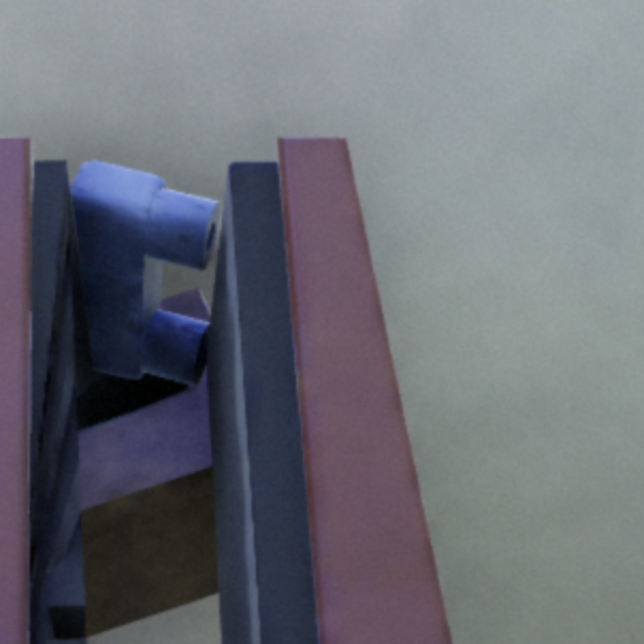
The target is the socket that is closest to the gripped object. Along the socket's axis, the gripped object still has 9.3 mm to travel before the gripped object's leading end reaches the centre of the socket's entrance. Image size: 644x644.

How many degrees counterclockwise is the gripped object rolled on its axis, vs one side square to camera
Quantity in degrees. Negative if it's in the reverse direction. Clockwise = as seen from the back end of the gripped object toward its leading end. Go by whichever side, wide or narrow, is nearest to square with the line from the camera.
-16
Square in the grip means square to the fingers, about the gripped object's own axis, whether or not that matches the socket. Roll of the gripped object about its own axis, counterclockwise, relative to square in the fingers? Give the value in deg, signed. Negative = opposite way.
-19
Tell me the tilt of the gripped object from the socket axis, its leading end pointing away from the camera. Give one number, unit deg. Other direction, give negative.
6
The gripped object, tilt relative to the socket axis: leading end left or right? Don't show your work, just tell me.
left
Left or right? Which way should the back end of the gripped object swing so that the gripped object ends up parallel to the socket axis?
left
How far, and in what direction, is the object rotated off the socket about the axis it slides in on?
33 degrees clockwise
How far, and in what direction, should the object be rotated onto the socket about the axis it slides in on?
33 degrees counterclockwise
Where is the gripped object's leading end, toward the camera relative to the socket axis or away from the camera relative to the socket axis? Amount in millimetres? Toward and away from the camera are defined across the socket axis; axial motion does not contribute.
toward, 7 mm
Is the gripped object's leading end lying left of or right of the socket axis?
right
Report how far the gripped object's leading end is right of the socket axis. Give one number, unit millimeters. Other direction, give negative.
2
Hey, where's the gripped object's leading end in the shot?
(137, 362)
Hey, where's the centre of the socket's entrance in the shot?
(117, 386)
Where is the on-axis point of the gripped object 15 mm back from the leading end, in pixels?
(141, 224)
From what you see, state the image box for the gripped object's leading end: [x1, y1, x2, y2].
[67, 323, 207, 397]
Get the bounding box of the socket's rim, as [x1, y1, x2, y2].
[45, 339, 192, 435]
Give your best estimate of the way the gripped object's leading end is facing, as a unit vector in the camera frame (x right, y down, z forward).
[0.02, 0.70, 0.71]
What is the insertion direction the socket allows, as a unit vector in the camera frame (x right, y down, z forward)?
[0.23, 0.72, 0.65]
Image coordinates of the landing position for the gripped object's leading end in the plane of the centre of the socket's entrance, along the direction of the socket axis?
(160, 442)
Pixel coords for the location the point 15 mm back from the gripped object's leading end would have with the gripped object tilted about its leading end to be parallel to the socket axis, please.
(94, 218)
